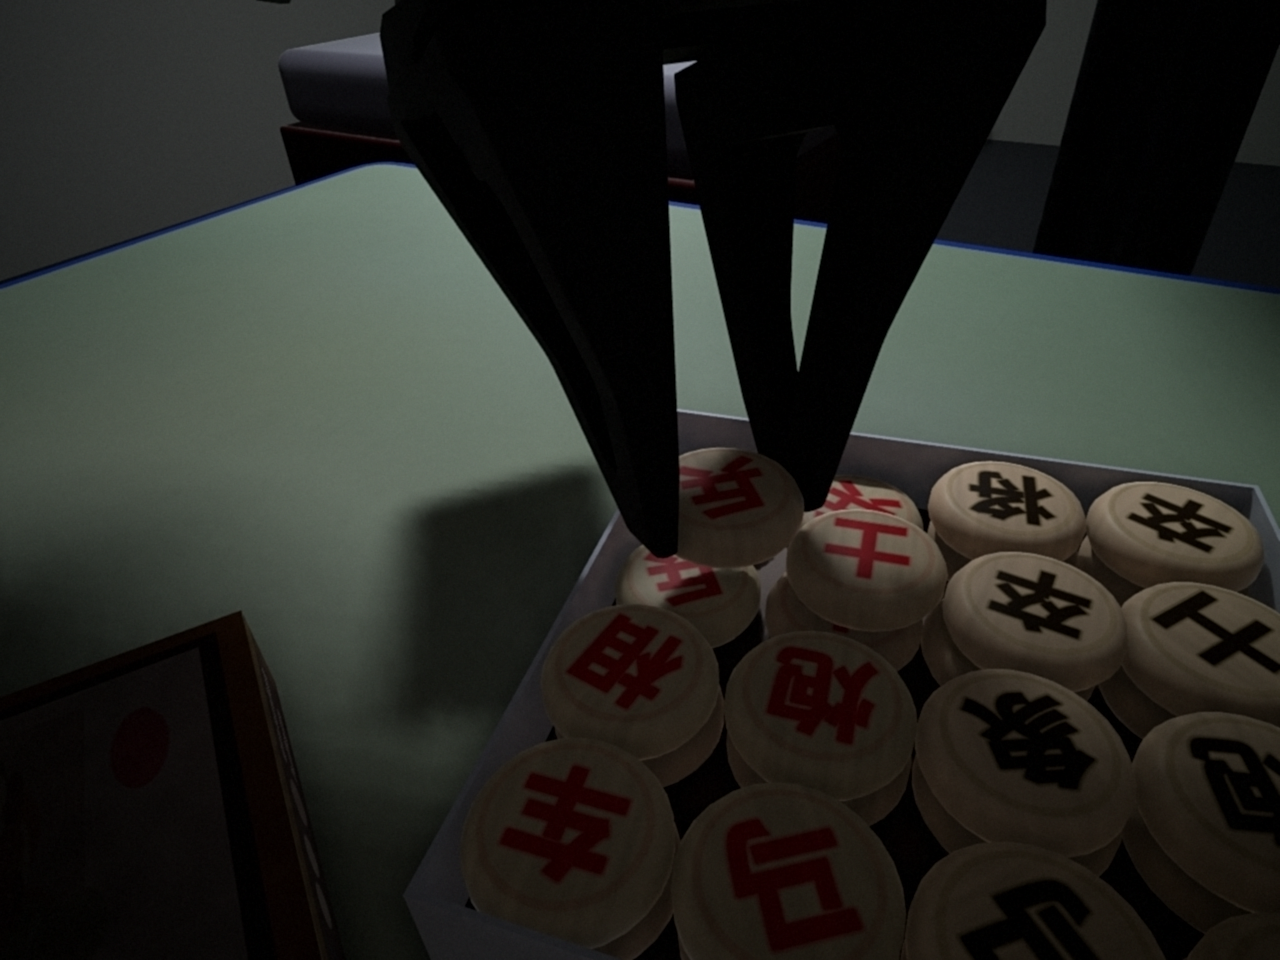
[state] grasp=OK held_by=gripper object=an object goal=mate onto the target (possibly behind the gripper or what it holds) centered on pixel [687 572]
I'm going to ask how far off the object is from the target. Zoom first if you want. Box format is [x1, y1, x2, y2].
[450, 410, 840, 800]
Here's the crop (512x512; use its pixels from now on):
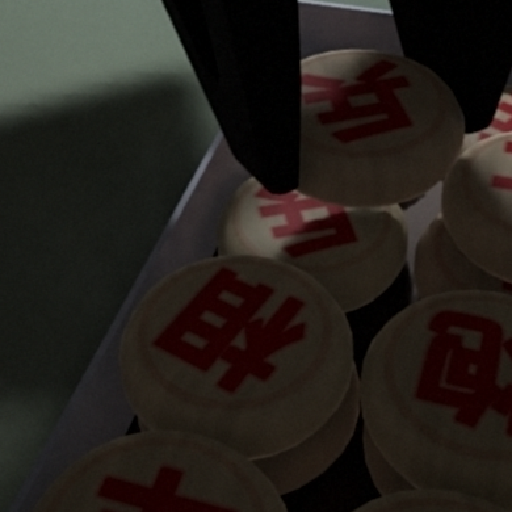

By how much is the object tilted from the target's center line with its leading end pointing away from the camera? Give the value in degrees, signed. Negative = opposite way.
1
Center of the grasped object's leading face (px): (358, 148)
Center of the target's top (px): (311, 213)
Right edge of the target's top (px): (403, 215)
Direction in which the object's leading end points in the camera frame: [0.04, 0.79, 0.61]
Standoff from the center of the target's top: 11.5 mm
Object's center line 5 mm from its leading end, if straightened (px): (359, 118)
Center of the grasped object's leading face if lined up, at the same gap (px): (311, 149)
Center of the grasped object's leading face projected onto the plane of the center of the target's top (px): (356, 212)
